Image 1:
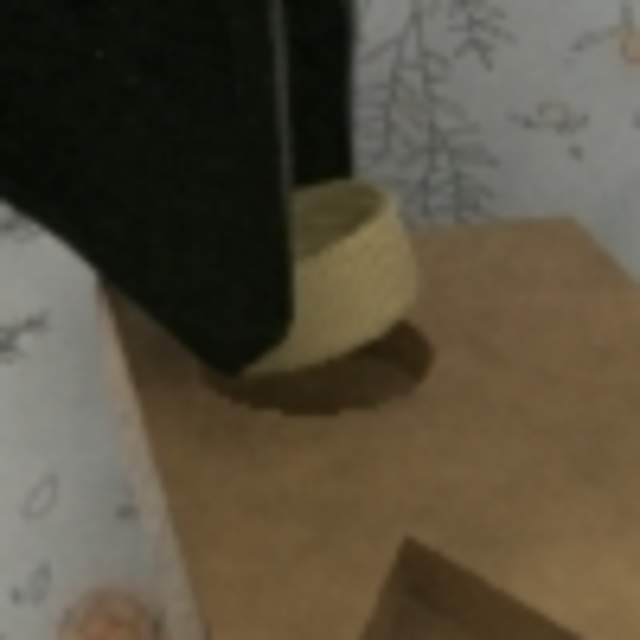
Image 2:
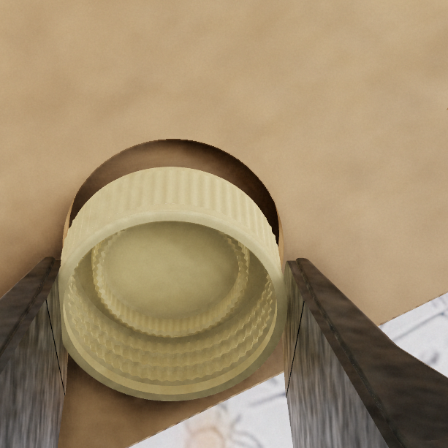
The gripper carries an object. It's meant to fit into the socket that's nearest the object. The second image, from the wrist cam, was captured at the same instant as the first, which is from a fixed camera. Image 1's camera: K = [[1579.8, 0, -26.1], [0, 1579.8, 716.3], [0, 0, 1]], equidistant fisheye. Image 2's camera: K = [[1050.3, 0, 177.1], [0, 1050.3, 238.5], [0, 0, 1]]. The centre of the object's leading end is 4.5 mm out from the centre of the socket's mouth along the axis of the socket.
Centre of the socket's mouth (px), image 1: [312, 353]
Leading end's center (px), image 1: [313, 322]
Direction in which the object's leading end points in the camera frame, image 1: [0.41, 0.76, 0.50]
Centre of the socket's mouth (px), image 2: [173, 248]
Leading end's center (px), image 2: [170, 255]
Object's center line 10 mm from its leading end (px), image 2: [170, 296]
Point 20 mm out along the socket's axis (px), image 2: [171, 288]
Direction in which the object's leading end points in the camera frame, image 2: [0.00, -0.53, 0.85]
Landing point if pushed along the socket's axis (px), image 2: [171, 247]
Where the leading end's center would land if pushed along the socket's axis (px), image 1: [314, 352]
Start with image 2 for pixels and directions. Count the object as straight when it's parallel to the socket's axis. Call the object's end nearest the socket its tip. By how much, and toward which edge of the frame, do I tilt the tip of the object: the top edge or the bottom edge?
18° toward the bottom edge
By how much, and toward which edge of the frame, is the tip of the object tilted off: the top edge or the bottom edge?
18° toward the top edge
